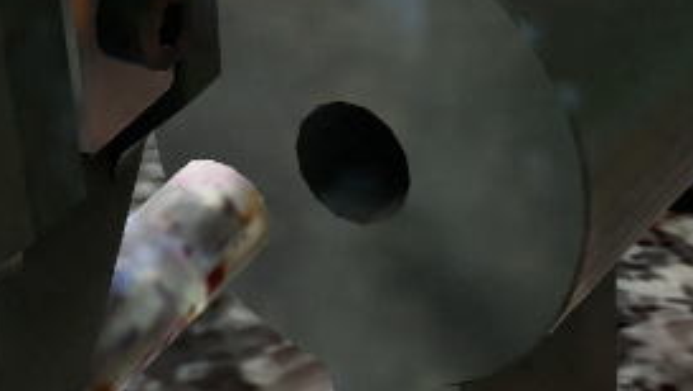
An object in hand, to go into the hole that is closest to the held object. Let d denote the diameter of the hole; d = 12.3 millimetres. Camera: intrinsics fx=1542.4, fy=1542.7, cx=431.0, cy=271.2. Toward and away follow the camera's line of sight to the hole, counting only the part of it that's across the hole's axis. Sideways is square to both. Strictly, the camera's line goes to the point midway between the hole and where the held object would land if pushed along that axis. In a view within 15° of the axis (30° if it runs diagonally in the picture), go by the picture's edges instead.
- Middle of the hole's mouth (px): (352, 164)
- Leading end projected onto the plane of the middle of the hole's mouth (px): (296, 157)

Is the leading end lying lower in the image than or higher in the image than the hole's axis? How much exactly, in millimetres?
Higher, 3.4 mm

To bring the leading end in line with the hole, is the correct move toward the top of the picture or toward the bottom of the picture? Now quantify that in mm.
Down, 3.4 mm
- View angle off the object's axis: 53°
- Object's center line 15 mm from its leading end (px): (123, 304)
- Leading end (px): (229, 202)
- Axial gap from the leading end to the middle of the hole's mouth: 10.5 mm

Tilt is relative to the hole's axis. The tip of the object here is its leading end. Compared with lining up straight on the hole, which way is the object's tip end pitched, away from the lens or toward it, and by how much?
Toward the lens, 8°

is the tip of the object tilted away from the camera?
no

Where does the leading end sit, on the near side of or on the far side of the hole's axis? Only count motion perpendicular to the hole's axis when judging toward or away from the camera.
Far side

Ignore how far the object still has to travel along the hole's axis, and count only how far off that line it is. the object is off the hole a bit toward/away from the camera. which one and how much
away, 5.2 mm
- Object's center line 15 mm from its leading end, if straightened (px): (119, 276)
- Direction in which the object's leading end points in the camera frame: [0.50, -0.58, 0.64]
